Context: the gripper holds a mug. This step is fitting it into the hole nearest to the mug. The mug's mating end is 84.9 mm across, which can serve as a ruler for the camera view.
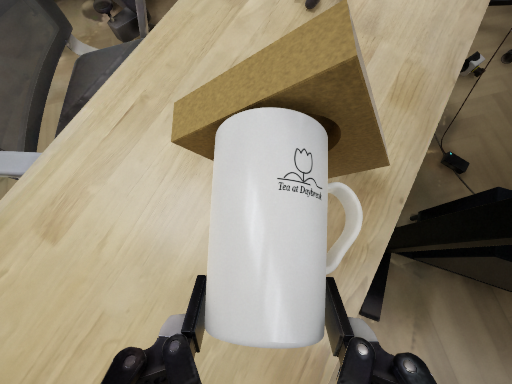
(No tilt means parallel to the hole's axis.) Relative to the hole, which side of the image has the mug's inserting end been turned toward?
Right

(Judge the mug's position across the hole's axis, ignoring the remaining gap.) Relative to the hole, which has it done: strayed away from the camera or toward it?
toward

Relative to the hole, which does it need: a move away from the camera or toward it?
away

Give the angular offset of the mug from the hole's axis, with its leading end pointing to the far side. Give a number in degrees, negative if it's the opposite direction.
+5.2

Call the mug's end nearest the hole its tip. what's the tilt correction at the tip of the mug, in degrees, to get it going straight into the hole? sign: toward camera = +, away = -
+5.2°

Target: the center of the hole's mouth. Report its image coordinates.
(286, 143)

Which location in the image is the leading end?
(270, 144)

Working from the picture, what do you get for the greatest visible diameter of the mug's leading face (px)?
112 px

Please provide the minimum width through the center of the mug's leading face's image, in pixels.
62 px

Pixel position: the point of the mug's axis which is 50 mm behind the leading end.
(268, 205)

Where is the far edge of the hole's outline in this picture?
(286, 163)

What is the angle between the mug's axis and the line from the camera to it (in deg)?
57.5 deg

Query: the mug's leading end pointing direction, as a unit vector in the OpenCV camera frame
[0.05, -0.94, 0.35]

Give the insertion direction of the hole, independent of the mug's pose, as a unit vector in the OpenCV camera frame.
[-0.03, -0.96, 0.27]

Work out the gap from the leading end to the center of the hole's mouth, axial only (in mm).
9 mm

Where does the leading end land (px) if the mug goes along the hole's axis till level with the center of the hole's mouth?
(270, 134)

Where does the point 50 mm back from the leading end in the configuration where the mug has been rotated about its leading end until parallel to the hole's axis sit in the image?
(274, 207)
